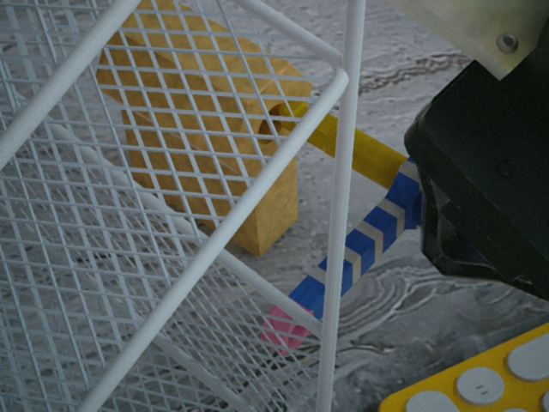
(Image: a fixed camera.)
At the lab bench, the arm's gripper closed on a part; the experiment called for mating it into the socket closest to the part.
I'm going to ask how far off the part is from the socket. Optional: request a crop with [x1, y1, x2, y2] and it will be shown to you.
[210, 30, 370, 190]
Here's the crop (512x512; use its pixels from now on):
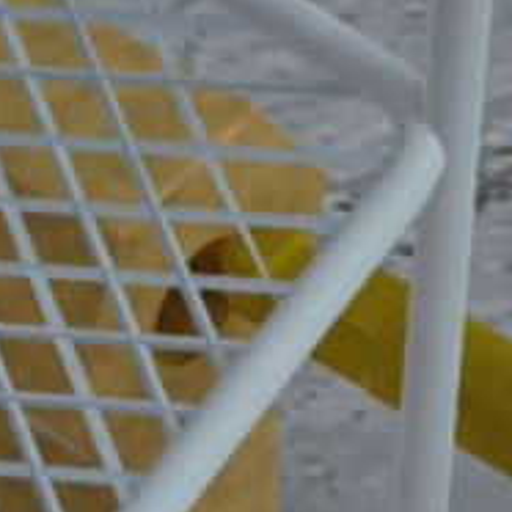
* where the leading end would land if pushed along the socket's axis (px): [238, 250]
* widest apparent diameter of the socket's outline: 147 px
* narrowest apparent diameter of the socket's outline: 65 px
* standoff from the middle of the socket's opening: 0.1 mm
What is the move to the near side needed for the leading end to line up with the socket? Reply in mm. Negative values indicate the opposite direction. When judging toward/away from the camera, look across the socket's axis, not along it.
+2.1
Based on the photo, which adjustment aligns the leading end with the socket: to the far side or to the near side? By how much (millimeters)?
near side, 2.1 mm
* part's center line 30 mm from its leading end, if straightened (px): [477, 383]
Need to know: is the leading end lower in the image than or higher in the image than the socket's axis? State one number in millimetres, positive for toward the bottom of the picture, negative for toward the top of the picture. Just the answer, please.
-6.5
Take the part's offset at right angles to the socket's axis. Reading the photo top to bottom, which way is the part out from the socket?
Toward the top
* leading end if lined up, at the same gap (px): [199, 302]
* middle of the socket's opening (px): [199, 302]
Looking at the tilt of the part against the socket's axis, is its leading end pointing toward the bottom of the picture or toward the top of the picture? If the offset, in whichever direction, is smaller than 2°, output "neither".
neither
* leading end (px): [239, 251]
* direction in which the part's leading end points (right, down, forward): [-0.77, -0.48, 0.42]
